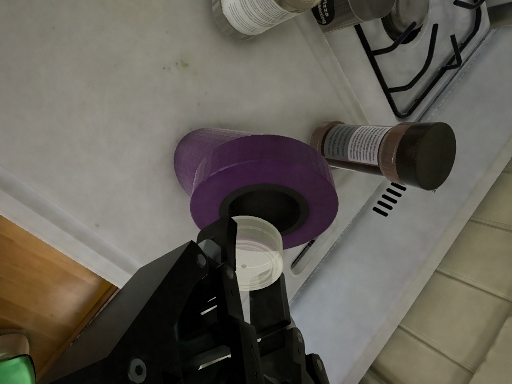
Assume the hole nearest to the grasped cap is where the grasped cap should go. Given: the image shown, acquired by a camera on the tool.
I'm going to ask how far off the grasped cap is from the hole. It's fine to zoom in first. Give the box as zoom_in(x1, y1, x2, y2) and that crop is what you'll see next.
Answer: zoom_in(130, 140, 320, 330)
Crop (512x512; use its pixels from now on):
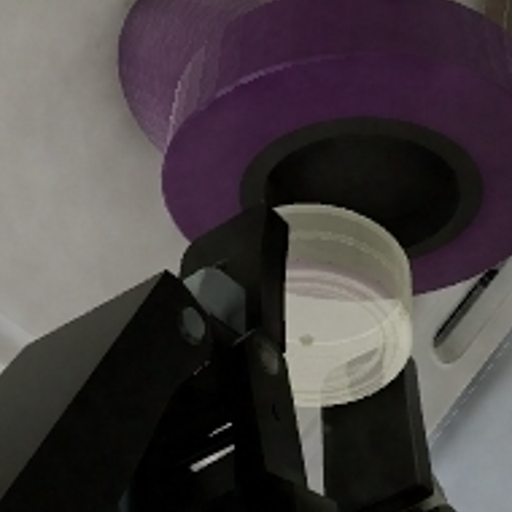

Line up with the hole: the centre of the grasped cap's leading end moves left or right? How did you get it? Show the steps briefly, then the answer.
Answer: Leading end at (311, 278), hole at (361, 200)
Gap along the axis ≈ 22.7 mm
Pushed straight in, it lands at (313, 197)
Its miss has a component of 47.7 px left
Scale that way ≈ 4.16 px/mm
Offset = 47.7 / 4.16 = 11.5 mm
=> Right

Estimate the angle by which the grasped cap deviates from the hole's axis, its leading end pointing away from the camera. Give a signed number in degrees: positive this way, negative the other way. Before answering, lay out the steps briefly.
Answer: Leading end at (311, 278)
10 mm back along its center line: (309, 312)
If it were straight, that would be at (311, 319)
The difference has a component of 5.1 px toward the camera
At about 2.38 px/mm, that's 5.1 / 2.38 = 2.1 mm
Its back end leans asin(2.1 / 10) = 12° that way, so its leading end points away from the camera
=> +12

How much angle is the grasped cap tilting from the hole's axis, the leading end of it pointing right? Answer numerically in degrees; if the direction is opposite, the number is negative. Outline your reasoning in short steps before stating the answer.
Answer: Leading end at (311, 278)
10 mm back along its center line: (309, 312)
If it were straight, that would be at (311, 319)
The difference has a component of 1.8 px left
At about 4.69 px/mm, that's 1.8 / 4.69 = 0.4 mm
Its back end leans asin(0.4 / 10) = 2° that way, so its leading end points right
=> +2
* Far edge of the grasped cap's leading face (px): (313, 344)
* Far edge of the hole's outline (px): (359, 255)
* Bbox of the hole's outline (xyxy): [262, 133, 460, 255]
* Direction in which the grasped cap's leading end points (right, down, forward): [0.03, -0.59, 0.81]
